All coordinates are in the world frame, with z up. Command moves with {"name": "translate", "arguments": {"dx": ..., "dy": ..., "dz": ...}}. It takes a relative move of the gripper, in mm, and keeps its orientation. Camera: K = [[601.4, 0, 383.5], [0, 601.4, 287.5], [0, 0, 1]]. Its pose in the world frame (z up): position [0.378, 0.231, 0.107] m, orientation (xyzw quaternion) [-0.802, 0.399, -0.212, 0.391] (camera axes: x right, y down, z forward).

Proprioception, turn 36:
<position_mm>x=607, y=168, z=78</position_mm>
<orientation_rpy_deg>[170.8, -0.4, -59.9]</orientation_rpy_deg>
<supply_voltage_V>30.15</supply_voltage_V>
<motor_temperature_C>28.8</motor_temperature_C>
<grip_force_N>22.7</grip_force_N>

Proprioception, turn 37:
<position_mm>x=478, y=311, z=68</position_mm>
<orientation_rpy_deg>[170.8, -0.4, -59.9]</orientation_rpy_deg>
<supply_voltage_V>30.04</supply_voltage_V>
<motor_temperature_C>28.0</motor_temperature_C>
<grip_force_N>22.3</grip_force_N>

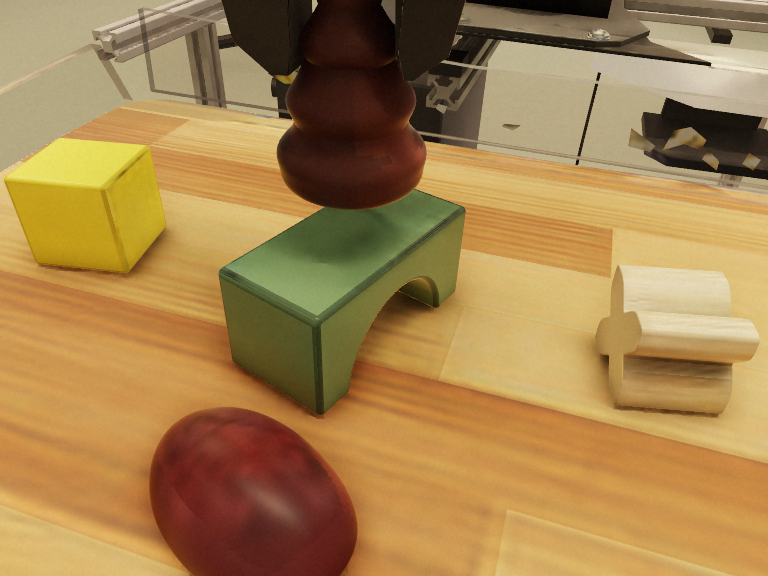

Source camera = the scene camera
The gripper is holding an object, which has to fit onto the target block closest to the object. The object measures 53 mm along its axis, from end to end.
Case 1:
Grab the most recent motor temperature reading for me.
28.0 C
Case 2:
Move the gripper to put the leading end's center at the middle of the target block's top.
{"name": "translate", "arguments": {"dx": -2, "dy": -1, "dz": -13}}
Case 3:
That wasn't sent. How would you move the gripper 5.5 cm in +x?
{"name": "translate", "arguments": {"dx": 55, "dy": 0, "dz": 0}}
